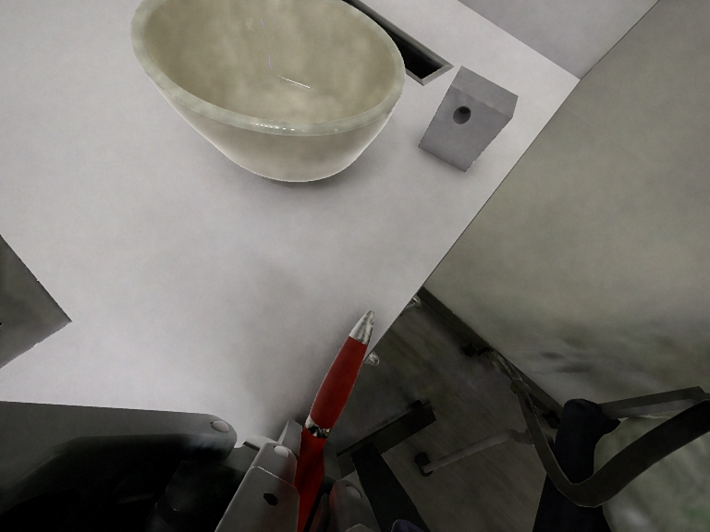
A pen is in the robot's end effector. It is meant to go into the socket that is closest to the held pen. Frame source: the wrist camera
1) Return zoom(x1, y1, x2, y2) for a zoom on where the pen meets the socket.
zoom(200, 80, 620, 500)
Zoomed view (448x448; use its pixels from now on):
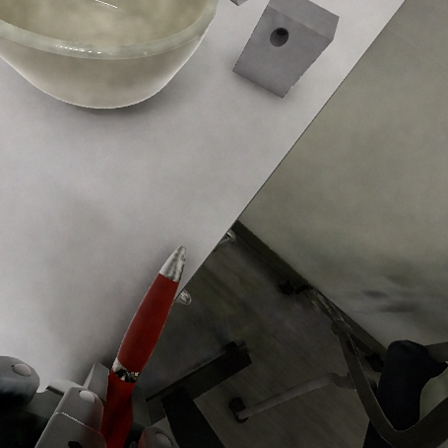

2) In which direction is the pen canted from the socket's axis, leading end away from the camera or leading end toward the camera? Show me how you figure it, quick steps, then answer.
If it were straight, the pen would be seen about 75° from end-on
It's seen about 87° from end-on
Its rear end leans 87 - 75 = 12° away from the camera, so its leading end points toward the camera
=> toward

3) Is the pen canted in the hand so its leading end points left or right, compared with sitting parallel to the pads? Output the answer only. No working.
left

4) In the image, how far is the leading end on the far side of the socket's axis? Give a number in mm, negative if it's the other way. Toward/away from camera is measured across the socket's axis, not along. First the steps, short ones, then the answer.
Leading end at (183, 246), socket at (279, 37)
Gap along the axis ≈ 158.9 mm
Pushed straight in, it lands at (271, 55)
Its miss has a component of 19.5 px away from the camera
Scale that way ≈ 1.59 px/mm
Offset = 19.5 / 1.59 = 12.3 mm
=> 12.3

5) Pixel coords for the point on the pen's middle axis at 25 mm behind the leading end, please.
(158, 300)

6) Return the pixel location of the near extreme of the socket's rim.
(283, 27)

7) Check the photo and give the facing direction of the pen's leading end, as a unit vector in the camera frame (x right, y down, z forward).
[0.44, -0.87, 0.20]

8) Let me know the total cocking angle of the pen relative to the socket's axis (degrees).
12
